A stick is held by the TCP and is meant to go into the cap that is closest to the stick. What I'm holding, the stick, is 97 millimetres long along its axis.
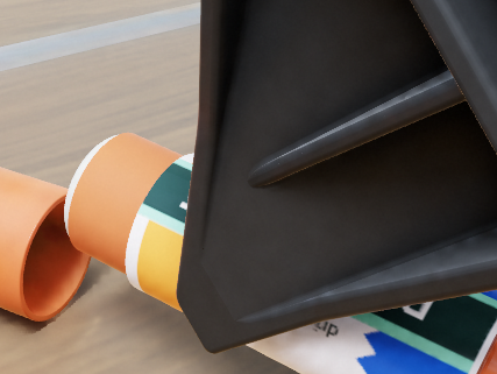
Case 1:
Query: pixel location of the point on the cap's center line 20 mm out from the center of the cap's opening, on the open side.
[145, 287]

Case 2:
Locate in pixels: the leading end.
[98, 187]

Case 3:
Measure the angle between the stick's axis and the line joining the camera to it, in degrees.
61°

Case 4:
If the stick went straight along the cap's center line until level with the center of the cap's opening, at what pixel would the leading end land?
[65, 177]

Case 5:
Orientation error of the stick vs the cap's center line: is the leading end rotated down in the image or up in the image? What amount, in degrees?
up, 7°

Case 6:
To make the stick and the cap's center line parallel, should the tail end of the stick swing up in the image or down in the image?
up

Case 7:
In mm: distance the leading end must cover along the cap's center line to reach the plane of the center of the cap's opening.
7.6 mm

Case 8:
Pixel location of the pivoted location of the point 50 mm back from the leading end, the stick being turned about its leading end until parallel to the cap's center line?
[340, 265]

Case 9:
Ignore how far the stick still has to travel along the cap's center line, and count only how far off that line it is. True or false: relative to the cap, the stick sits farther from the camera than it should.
False

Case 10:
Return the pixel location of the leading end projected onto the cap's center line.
[91, 268]

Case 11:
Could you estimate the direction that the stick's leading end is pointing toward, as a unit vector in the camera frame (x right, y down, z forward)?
[-0.82, -0.38, 0.42]

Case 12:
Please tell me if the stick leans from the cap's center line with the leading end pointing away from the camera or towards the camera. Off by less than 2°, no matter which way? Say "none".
none

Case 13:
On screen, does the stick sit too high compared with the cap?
Yes

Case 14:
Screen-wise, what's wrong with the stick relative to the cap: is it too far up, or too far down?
It's too far up on the screen.

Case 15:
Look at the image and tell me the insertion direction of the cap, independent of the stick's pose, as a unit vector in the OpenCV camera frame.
[-0.88, -0.27, 0.40]
